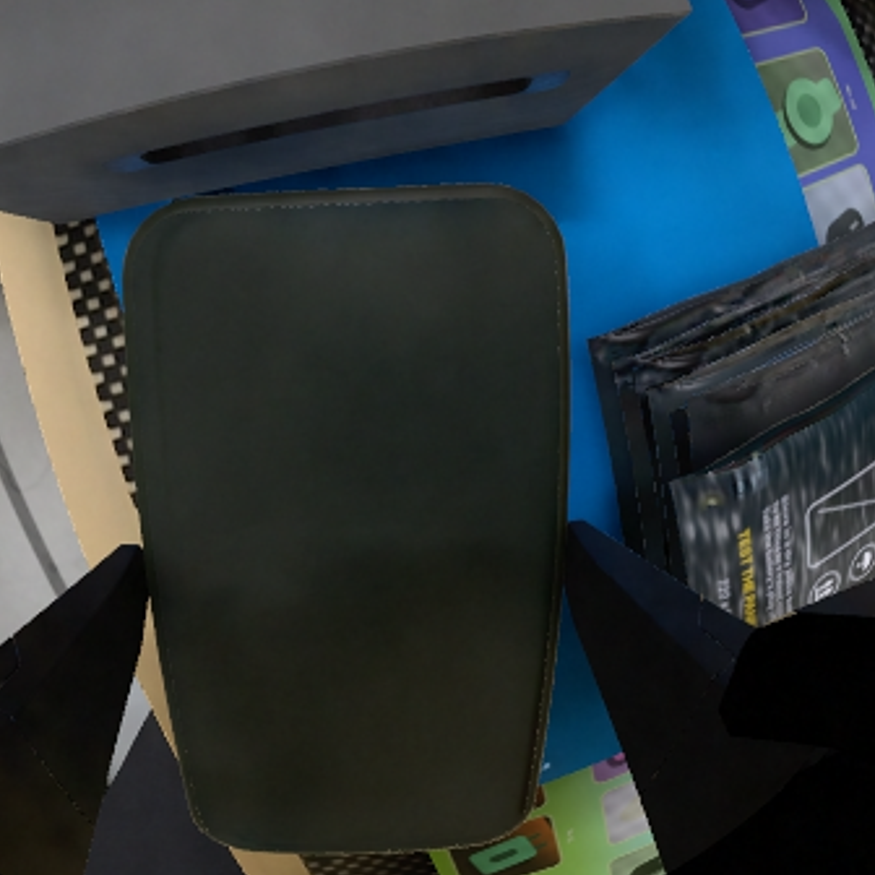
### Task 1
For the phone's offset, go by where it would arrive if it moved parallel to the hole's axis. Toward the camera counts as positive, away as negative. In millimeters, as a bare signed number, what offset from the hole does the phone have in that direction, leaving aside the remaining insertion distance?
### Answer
11
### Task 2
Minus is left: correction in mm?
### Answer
2 mm
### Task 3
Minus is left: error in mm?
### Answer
-2 mm
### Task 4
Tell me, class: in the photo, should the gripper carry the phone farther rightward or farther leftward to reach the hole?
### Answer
It should carry it farther rightward.
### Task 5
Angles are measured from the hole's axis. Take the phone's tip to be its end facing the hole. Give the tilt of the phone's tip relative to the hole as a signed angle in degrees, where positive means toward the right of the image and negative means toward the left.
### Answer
+8°
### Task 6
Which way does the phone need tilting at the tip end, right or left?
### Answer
Left
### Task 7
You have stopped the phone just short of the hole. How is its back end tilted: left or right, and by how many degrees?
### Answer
Left, 8°
